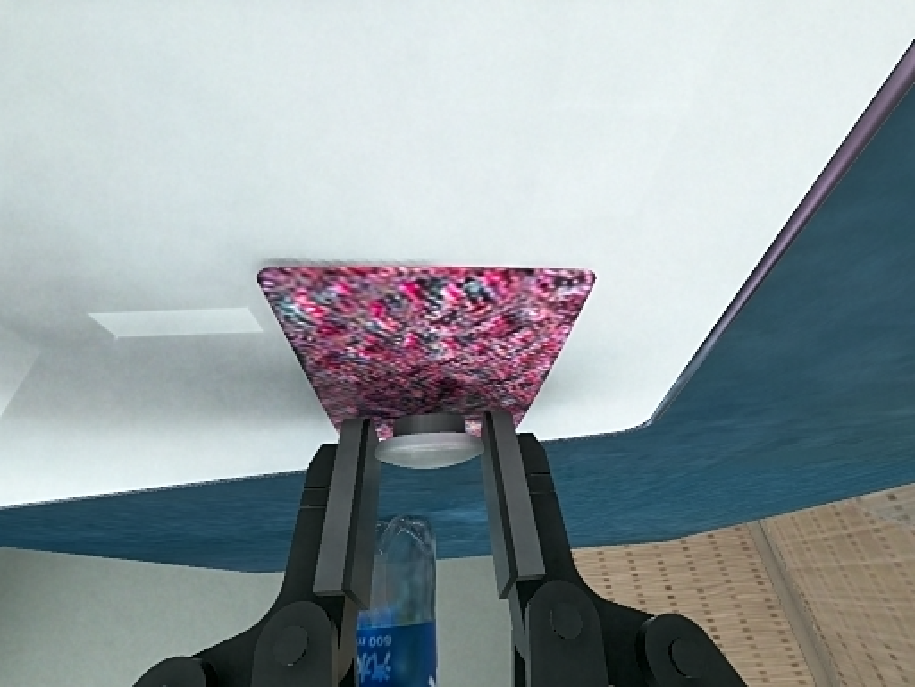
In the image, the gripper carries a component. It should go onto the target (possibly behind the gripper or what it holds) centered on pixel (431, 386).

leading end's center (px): [429, 420]
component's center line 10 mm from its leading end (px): [430, 459]
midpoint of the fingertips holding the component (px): [429, 454]
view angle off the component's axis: 80.4 degrees
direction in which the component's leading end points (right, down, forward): [-0.06, -0.93, 0.36]
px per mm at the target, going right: 4.0
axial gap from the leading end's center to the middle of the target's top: 4.2 mm
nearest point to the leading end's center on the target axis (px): [431, 401]
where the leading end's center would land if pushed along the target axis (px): [428, 406]
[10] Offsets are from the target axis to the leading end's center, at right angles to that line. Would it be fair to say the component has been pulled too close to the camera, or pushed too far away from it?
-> pushed
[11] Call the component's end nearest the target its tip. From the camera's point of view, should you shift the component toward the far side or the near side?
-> The near side
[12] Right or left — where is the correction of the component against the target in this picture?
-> Right
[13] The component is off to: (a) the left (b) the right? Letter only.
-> a
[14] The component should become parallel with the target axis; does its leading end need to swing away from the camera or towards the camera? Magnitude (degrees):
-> 12.2 degrees away
